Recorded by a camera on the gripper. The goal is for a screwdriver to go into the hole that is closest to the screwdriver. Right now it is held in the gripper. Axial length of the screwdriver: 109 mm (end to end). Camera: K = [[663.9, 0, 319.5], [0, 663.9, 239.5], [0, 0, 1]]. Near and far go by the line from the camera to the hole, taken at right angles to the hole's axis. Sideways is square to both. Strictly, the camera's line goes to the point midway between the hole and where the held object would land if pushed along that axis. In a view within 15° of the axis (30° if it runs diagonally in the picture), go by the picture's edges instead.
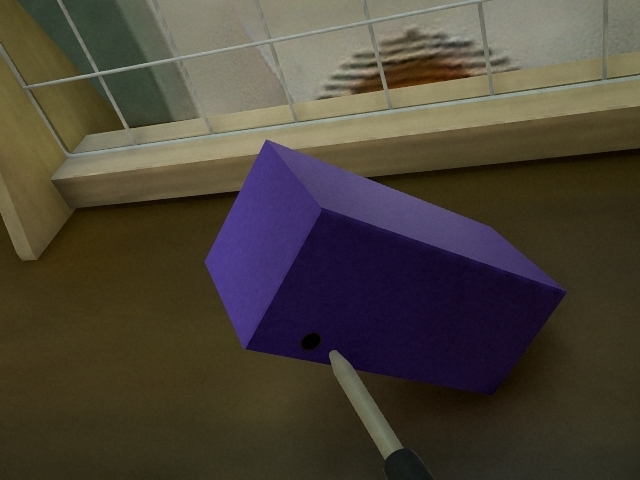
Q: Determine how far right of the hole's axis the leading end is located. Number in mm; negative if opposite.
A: 3.3

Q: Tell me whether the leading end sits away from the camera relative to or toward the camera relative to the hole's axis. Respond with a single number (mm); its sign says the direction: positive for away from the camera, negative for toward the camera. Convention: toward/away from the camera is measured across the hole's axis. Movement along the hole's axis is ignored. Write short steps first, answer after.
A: Leading end at (333, 353), hole at (311, 341)
Gap along the axis ≈ 9.6 mm
Pushed straight in, it lands at (319, 330)
Its miss has a component of 5.3 px toward the camera
Scale that way ≈ 2.68 px/mm
Offset = 5.3 / 2.68 = 2.0 mm
Answer: -2.0

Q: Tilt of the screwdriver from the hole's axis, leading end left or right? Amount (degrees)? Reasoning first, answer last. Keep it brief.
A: Leading end at (333, 353)
30 mm back along its center line: (387, 443)
If it were straight, that would be at (386, 441)
The difference has a component of 0.2 px right
At about 4.59 px/mm, that's 0.2 / 4.59 = 0.0 mm
Its tail end leans asin(0.0 / 30) = 0° that way
Answer: 0°

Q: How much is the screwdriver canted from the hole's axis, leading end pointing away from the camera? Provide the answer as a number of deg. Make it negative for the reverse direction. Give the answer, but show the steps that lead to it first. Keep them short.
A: If it were straight, the screwdriver would be seen about 47° from end-on
It's seen about 49° from end-on
Its tail end leans 49 - 47 = 2° away from the camera, so its leading end points toward the camera
Answer: -2

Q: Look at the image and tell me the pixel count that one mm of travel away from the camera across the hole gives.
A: 2.7

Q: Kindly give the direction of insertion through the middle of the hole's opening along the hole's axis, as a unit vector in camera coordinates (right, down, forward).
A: [-0.37, -0.50, 0.78]

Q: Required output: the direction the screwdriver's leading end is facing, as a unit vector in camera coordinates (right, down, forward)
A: [-0.38, -0.53, 0.76]

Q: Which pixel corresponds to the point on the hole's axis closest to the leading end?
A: (324, 365)
